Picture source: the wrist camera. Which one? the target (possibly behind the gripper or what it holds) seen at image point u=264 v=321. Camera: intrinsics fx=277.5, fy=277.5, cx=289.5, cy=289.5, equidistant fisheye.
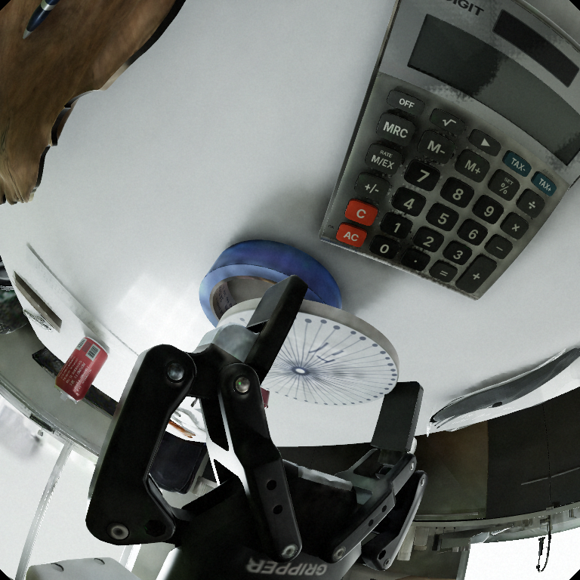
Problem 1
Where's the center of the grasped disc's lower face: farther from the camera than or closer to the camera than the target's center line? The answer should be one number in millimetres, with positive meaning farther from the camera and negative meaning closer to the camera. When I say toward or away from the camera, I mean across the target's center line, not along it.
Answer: -18

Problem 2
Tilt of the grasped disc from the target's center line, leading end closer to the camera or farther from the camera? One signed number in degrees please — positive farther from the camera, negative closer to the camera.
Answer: -2

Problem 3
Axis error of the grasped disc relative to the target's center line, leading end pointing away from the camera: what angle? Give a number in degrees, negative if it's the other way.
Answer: -2
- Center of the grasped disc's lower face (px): (305, 358)
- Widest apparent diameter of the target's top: 146 px
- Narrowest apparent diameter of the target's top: 85 px
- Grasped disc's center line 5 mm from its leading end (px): (303, 366)
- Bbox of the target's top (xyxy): [198, 264, 336, 361]
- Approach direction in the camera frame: [0.26, -0.69, 0.68]
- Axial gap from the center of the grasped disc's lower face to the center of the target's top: 27 mm
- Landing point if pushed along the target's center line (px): (315, 321)
